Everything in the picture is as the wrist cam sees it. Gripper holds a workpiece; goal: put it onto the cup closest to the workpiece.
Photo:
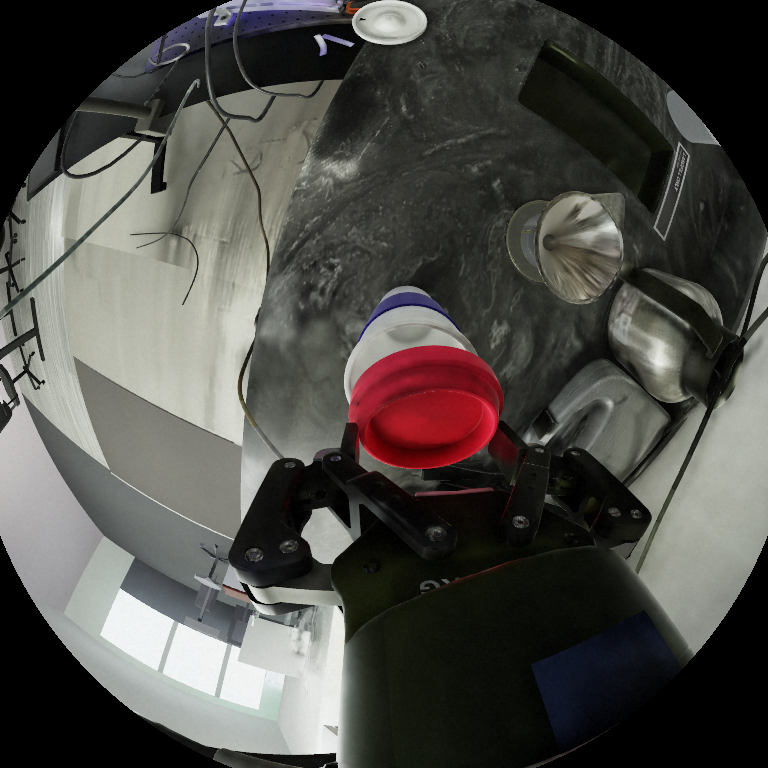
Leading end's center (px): (425, 404)
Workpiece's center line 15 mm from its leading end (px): (428, 424)
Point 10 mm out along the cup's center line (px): (415, 396)
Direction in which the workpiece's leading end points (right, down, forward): [-0.02, -0.71, 0.71]
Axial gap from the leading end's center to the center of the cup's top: 12.6 mm
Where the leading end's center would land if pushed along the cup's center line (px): (424, 393)
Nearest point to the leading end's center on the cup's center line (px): (415, 399)

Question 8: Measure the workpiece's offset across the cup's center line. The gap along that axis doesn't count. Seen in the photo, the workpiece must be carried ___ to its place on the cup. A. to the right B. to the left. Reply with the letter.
B

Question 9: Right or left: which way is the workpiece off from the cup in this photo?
It's off to the right.

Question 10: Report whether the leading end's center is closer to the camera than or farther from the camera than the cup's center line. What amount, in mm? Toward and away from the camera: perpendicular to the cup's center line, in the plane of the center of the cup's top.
5.0 mm farther

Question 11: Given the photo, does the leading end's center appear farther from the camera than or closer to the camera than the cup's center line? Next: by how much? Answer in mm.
5.0 mm farther

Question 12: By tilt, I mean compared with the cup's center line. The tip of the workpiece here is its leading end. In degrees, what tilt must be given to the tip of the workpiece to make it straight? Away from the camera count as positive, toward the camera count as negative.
+15°
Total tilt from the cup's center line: 15°
